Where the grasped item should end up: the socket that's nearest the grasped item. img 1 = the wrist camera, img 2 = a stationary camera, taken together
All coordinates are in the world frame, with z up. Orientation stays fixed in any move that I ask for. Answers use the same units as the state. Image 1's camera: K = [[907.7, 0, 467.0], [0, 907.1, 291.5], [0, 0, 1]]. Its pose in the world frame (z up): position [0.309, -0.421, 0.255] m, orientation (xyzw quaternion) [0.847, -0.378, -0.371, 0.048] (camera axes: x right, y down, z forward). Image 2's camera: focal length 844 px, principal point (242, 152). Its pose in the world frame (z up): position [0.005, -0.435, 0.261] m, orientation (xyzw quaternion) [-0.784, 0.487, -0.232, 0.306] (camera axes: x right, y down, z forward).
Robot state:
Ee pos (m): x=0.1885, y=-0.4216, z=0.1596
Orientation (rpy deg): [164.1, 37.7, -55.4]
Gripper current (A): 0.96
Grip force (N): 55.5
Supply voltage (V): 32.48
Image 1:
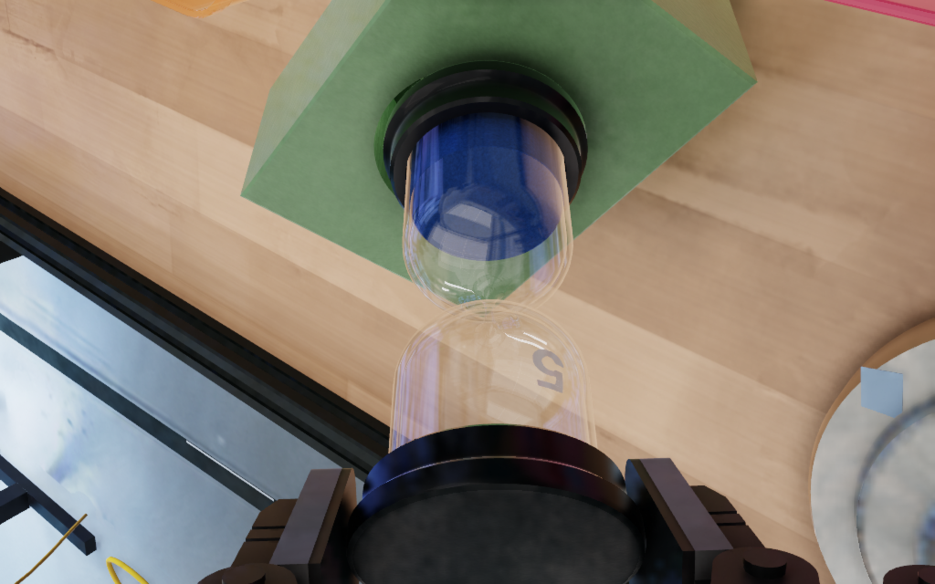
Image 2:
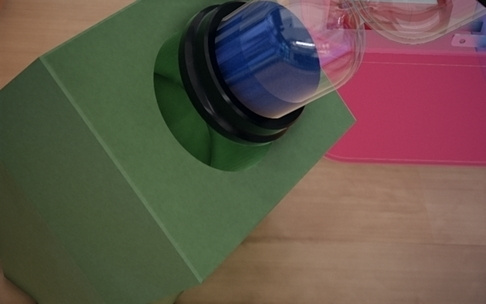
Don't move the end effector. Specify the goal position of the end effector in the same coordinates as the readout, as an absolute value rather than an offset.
x=0.1885, y=-0.4216, z=0.1596

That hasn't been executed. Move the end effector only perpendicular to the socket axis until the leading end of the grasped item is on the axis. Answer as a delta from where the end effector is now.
x=-0.0069, y=-0.0006, z=-0.0005
